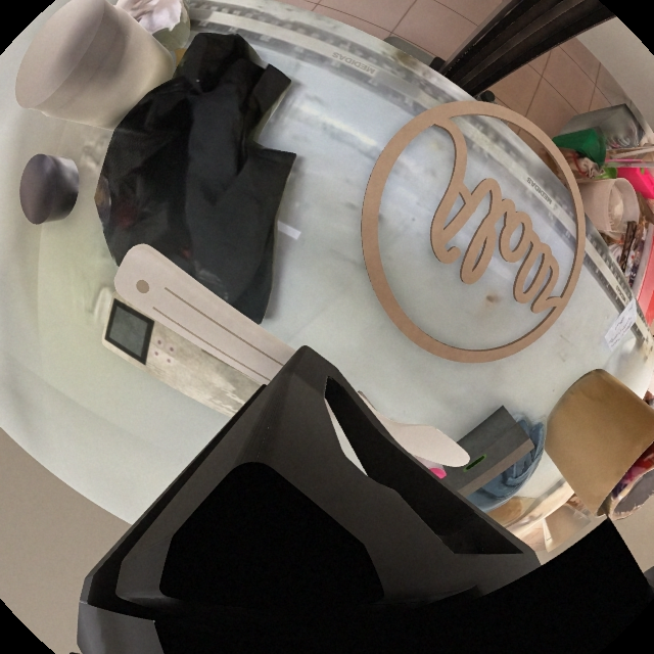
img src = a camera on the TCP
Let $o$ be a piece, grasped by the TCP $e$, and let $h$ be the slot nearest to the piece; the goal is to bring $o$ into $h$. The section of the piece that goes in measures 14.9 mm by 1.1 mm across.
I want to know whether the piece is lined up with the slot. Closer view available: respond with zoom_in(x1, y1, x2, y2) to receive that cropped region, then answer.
zoom_in(410, 420, 520, 530)
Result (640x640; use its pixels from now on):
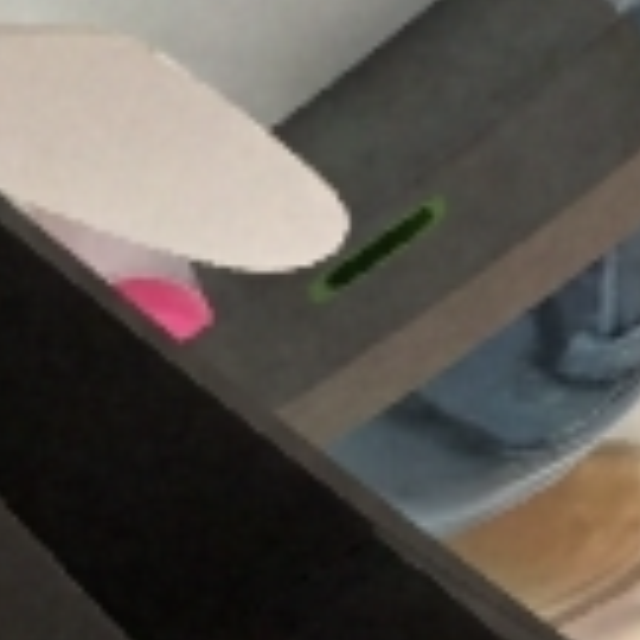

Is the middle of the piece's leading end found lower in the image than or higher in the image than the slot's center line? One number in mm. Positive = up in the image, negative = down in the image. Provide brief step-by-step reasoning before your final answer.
Leading end at (322, 253), slot at (377, 250)
Gap along the axis ≈ 34.4 mm
Pushed straight in, it lands at (415, 307)
Its miss has a component of 67.3 px down in the image
Scale that way ≈ 7.33 px/mm
Offset = 67.3 / 7.33 = 9.2 mm
Final answer: -9.2

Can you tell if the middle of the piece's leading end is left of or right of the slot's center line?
right

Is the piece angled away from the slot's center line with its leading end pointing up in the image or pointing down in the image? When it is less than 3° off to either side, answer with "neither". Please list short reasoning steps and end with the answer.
Leading end at (322, 253)
50 mm back along its center line: (118, 148)
If it were straight, that would be at (120, 133)
The difference has a component of 13.5 px down in the image
At about 10.54 px/mm, that's 13.5 / 10.54 = 1.3 mm
Its back end leans asin(1.3 / 50) = 1° that way, so its leading end points up in the image
Final answer: neither
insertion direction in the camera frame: [0.69, 0.55, 0.47]
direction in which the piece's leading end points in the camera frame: [0.70, 0.53, 0.49]
